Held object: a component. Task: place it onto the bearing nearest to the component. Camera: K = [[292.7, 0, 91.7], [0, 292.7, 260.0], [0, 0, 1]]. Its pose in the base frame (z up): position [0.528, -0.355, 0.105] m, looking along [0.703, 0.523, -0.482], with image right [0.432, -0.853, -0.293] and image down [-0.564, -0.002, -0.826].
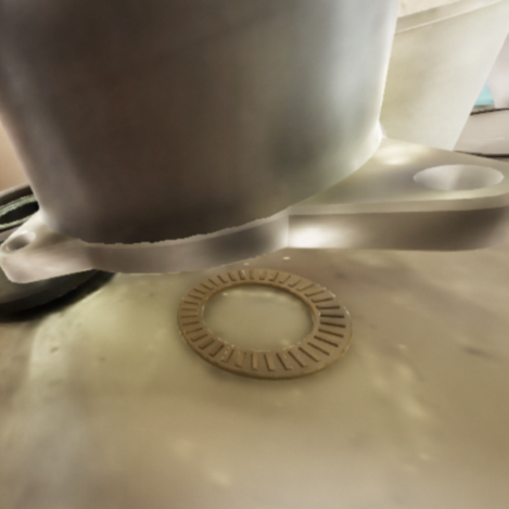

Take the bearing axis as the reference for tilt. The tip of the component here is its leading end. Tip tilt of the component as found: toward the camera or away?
As found, the tip is tilted 3.5° away from the camera.
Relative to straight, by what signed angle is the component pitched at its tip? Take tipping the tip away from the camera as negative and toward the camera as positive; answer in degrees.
-3.5°
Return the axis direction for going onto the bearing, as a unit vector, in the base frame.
[0.00, 0.00, -1.00]
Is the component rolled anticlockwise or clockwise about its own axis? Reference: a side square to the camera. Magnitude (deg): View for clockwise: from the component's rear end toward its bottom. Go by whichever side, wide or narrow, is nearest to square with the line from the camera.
4.7° clockwise
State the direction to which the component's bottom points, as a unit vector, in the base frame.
[0.06, 0.00, -1.00]
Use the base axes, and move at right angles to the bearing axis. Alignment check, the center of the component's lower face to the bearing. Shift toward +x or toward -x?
-x
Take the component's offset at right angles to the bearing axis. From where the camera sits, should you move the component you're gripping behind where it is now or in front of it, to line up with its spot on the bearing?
In front
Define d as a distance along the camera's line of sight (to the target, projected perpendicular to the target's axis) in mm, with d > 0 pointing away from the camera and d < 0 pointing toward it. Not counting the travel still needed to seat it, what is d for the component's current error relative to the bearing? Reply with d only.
15.0
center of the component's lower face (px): (187,182)
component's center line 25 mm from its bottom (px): (177,120)
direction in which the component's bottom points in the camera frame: [0.32, 0.79, 0.52]
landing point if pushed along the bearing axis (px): (203,290)
